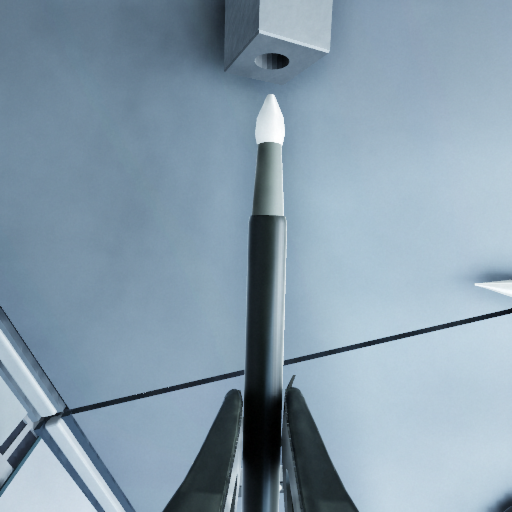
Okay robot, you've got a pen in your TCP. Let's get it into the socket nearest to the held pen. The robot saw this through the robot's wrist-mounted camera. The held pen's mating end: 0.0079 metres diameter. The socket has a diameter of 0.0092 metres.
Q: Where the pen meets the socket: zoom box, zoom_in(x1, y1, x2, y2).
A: zoom_in(160, 50, 340, 230)
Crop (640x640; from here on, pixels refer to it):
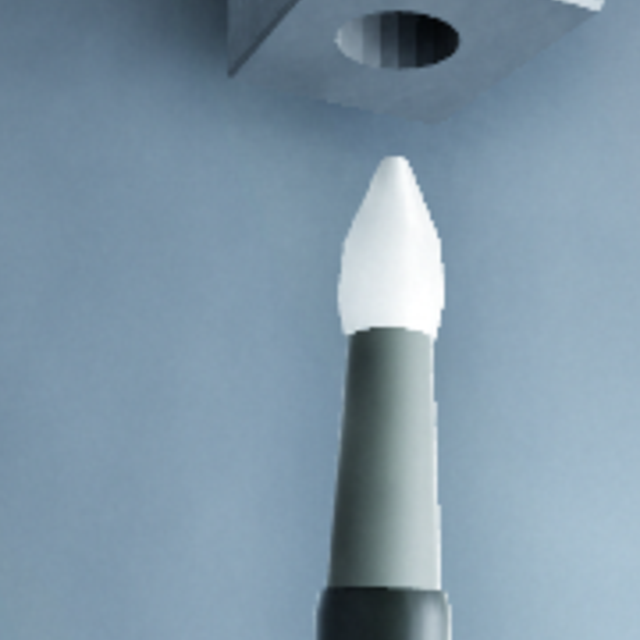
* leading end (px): [394, 162]
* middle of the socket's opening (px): [397, 41]
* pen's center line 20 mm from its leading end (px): [387, 432]
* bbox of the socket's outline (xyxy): [336, 11, 459, 68]
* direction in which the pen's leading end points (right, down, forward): [0.02, -1.00, -0.06]
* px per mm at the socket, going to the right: 13.5
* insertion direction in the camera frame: [0.03, -0.99, -0.12]
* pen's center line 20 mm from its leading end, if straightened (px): [384, 435]
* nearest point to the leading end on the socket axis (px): [393, 163]
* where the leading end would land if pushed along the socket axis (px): [398, 40]
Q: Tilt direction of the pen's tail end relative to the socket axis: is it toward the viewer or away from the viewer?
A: toward
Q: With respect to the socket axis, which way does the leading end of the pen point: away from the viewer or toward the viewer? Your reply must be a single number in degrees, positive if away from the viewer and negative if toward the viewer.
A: 4
